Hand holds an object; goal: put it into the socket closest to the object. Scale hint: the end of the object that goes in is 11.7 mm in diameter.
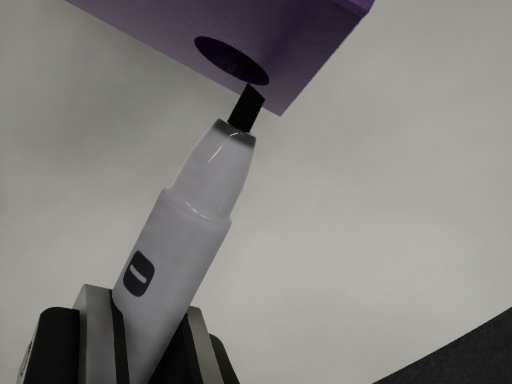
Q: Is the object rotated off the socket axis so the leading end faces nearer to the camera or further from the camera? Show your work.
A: If it were straight, the object would be seen about 74° from end-on
It's seen about 90° from end-on
Its tail end leans 90 - 74 = 16° further from the camera, so its leading end points nearer to the camera
Final answer: Nearer
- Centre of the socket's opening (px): [231, 62]
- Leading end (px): [258, 87]
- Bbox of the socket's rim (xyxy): [194, 36, 269, 85]
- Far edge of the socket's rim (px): [227, 73]
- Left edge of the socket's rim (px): [194, 40]
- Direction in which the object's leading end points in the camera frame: [0.46, -0.86, -0.21]
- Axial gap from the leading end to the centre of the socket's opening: 2.1 mm
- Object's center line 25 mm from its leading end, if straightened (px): [198, 201]
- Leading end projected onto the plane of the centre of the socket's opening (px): [262, 78]
